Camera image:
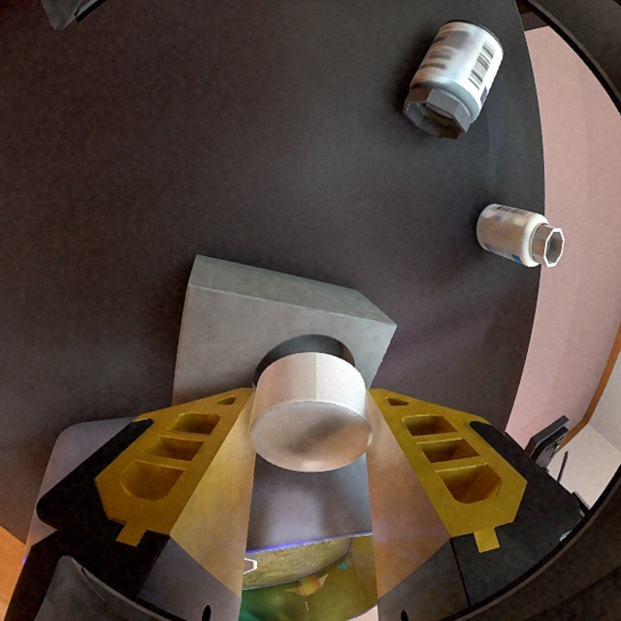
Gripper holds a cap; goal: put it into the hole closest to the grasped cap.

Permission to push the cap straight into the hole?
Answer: Not yet. Tilt the cap's rear end 18° to the right, pivoting on its leading end. Then slide it straight in.
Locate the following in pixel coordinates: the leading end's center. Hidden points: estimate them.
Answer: (311, 393)
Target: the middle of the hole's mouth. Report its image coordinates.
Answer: (305, 381)
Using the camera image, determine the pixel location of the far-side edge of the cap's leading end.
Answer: (325, 424)
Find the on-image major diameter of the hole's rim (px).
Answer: 106
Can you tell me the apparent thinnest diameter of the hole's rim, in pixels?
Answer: 82
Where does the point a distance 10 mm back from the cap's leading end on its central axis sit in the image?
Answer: (310, 417)
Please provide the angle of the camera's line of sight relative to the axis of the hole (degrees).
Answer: 40
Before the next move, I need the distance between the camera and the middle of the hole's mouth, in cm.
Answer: 10.7 cm
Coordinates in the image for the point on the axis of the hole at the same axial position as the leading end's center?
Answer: (311, 394)
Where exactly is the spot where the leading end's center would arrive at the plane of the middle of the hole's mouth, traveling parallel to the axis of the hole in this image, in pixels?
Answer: (305, 380)
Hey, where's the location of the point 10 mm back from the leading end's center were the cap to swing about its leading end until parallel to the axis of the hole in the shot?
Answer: (320, 413)
